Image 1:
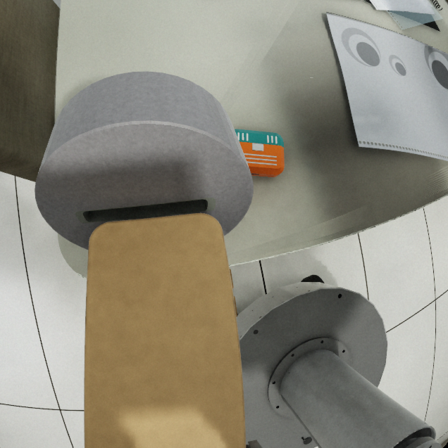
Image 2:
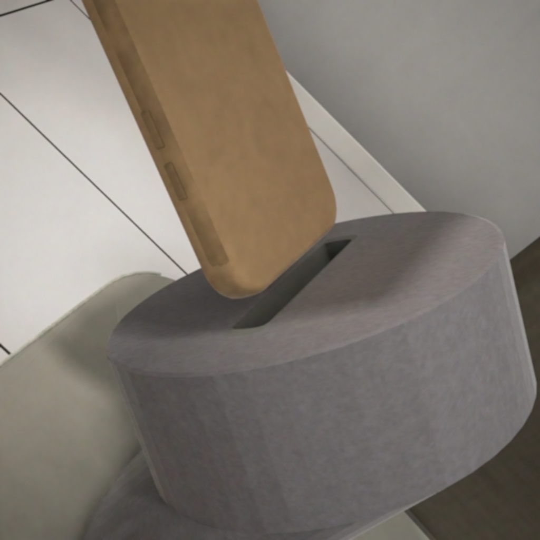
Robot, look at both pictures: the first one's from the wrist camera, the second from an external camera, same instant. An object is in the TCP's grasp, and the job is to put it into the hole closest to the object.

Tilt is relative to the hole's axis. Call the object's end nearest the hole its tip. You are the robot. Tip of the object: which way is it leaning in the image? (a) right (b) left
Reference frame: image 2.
a

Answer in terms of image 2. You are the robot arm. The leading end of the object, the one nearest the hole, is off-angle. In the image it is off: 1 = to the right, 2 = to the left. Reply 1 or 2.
1

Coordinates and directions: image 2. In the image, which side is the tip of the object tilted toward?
Right

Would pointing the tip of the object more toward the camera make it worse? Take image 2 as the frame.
Yes

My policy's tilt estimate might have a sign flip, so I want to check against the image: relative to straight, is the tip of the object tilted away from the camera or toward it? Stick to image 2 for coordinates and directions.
The tip is tilted toward the camera.

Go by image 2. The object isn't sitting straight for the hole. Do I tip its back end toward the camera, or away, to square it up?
Toward

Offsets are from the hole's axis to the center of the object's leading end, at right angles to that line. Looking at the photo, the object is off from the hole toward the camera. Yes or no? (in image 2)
Yes

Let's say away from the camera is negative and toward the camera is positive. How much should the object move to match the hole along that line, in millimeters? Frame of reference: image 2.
-6.1 mm

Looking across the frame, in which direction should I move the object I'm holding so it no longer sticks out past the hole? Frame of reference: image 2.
To the right.

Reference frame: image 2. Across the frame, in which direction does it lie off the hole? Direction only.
left
